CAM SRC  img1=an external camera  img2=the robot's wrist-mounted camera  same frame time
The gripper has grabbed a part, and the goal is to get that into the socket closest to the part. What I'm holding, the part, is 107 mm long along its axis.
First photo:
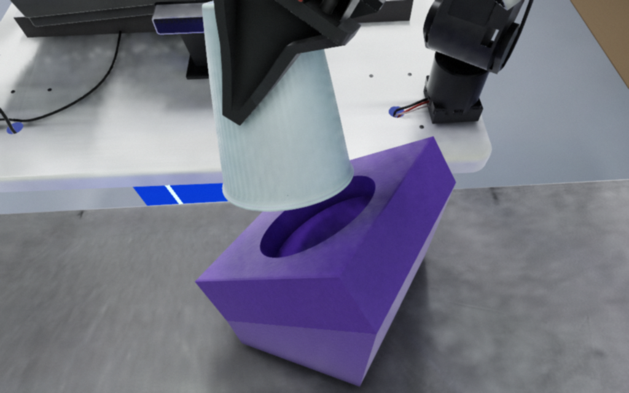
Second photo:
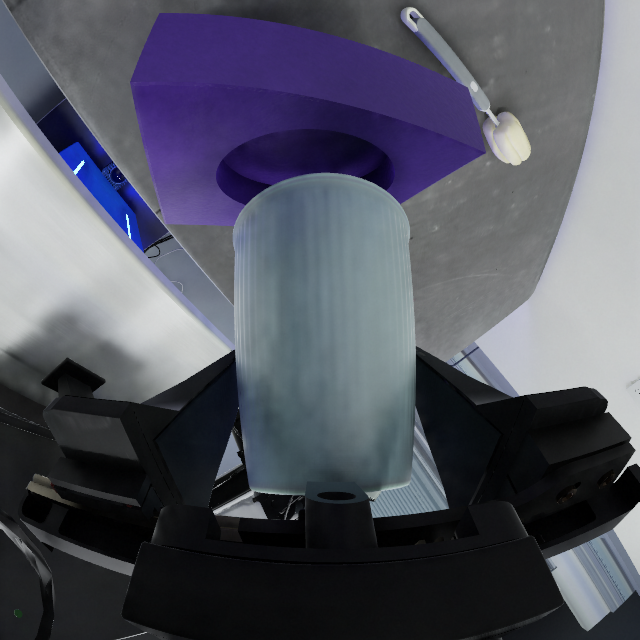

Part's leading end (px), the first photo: [288, 178]
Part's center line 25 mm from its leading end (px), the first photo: [282, 141]
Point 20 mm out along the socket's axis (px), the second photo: [304, 217]
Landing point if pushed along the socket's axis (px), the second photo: [319, 179]
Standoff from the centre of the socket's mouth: 33.1 mm
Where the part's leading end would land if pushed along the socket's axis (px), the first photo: [314, 218]
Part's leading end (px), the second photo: [320, 242]

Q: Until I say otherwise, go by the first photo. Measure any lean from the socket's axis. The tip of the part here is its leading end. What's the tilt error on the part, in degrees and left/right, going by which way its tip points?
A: 21° left

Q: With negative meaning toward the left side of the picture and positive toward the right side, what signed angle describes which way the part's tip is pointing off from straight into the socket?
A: -21°
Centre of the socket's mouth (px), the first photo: [316, 213]

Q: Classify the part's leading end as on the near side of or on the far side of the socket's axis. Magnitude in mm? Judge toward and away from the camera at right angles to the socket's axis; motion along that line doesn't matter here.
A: 6.9 mm to the near side

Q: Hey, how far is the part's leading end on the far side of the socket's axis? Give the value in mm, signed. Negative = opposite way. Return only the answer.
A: -6.9
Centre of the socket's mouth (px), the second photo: [304, 181]

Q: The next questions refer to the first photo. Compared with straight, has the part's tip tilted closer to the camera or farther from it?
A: Farther from the camera.

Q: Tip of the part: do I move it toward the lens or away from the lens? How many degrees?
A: Toward the lens, 13°

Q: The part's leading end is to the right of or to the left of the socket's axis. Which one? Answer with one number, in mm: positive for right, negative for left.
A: -2.7

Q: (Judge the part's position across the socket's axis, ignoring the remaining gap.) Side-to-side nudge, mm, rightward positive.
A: 2.7 mm
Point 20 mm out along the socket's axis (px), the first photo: [300, 189]
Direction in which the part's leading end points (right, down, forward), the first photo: [0.13, 0.87, 0.48]

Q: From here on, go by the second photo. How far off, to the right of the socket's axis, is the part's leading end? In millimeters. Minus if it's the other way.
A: +7.3

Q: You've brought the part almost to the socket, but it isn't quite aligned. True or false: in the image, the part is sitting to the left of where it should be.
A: False
